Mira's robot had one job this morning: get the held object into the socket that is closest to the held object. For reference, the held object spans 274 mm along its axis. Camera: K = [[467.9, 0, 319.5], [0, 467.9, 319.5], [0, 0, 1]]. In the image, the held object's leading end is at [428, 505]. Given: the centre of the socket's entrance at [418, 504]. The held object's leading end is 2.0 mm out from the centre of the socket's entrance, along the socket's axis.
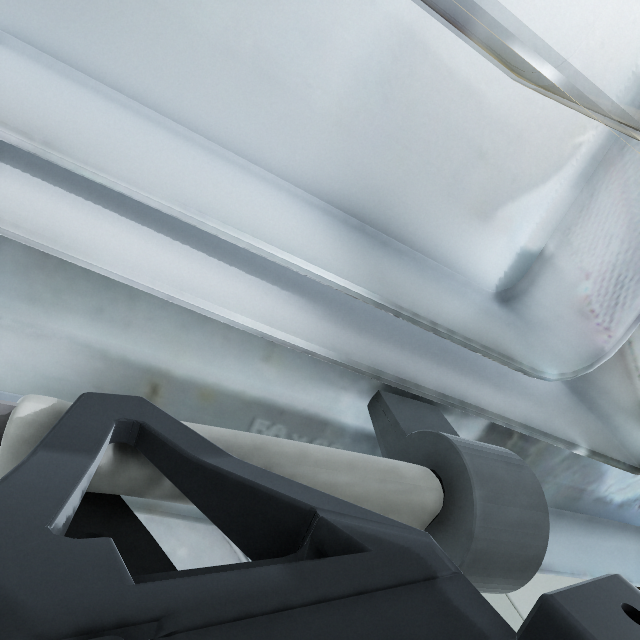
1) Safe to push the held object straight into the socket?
No. Shift the held object 7 mm away from the camera. Then slide it straight in.
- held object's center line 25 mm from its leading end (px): [363, 495]
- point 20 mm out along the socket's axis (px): [369, 496]
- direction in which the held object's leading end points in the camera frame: [0.87, 0.29, 0.41]
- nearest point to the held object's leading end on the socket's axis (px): [413, 503]
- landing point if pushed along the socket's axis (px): [433, 506]
